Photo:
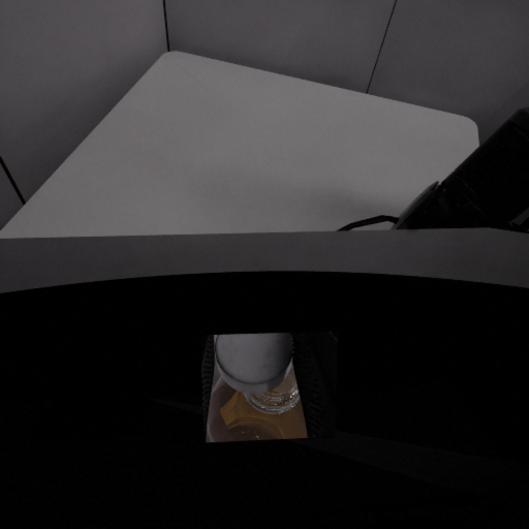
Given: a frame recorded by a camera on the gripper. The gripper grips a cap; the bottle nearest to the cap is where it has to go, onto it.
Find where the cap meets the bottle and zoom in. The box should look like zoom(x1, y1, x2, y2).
zoom(170, 280, 350, 460)
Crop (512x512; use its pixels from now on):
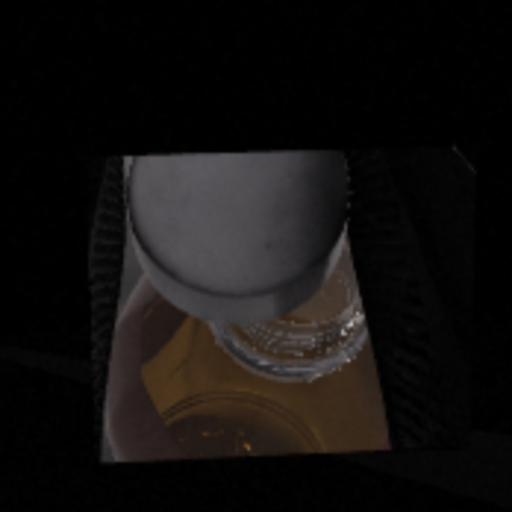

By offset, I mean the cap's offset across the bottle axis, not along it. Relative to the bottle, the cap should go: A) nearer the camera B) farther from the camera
B

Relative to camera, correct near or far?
Far

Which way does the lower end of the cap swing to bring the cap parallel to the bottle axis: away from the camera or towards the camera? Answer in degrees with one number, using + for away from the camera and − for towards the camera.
-2

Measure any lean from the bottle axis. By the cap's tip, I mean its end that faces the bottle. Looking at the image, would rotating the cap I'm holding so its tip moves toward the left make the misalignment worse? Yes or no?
No

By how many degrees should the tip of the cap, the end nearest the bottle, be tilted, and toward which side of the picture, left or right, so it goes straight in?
4° to the left

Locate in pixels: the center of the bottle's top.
[298, 255]

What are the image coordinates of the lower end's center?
[238, 219]

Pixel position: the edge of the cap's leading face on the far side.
[261, 126]

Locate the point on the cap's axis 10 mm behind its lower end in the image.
[238, 191]

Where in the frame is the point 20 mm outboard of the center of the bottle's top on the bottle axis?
[313, 202]

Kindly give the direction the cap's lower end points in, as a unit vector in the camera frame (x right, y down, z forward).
[-0.02, 0.57, 0.82]

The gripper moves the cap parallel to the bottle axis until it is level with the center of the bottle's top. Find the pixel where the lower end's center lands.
[229, 274]

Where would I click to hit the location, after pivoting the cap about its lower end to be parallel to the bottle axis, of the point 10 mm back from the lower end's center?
[243, 189]

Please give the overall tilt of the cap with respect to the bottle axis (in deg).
4 degrees
